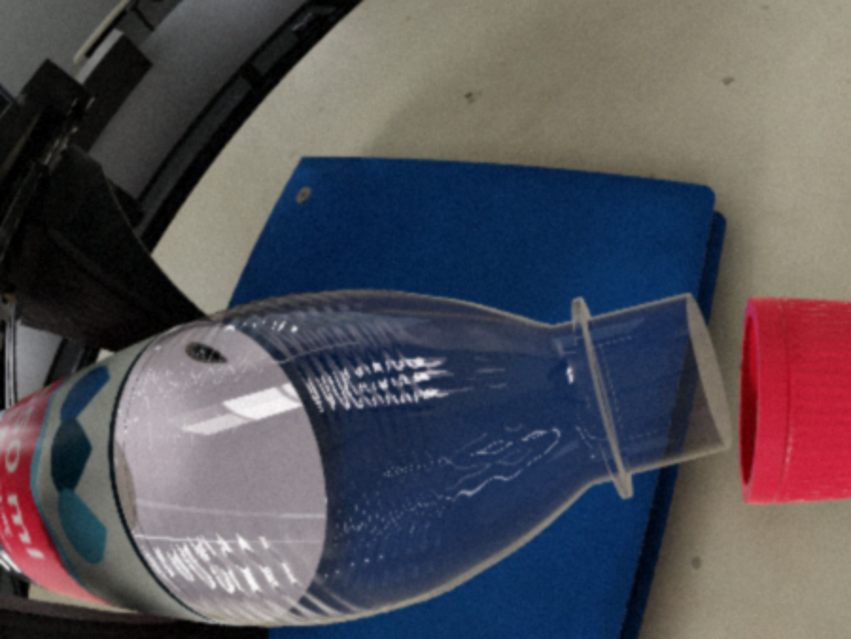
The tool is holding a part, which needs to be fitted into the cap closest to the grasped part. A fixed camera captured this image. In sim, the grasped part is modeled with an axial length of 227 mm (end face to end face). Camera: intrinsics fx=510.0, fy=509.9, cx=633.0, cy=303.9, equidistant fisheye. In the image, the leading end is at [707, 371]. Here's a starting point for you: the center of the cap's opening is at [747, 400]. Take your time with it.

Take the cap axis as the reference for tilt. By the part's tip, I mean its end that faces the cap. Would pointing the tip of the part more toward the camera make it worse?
No
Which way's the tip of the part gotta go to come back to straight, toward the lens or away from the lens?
Toward
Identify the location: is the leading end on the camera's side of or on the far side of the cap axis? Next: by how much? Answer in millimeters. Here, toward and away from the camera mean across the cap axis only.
Hard to tell from this view: somewhere between 4 mm to the camera's side and 9 mm to the far side. I'd look again from closer, or from another side.
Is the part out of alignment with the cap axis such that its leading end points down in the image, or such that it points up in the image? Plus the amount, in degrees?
16° up
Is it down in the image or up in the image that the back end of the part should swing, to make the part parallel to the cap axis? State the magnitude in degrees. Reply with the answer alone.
16° up
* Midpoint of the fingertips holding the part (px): [239, 497]
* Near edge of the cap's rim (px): [757, 403]
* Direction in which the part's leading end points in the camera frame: [0.97, -0.25, 0.02]
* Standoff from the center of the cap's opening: 6 mm
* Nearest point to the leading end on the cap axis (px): [707, 399]
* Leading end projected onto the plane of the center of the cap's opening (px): [747, 371]
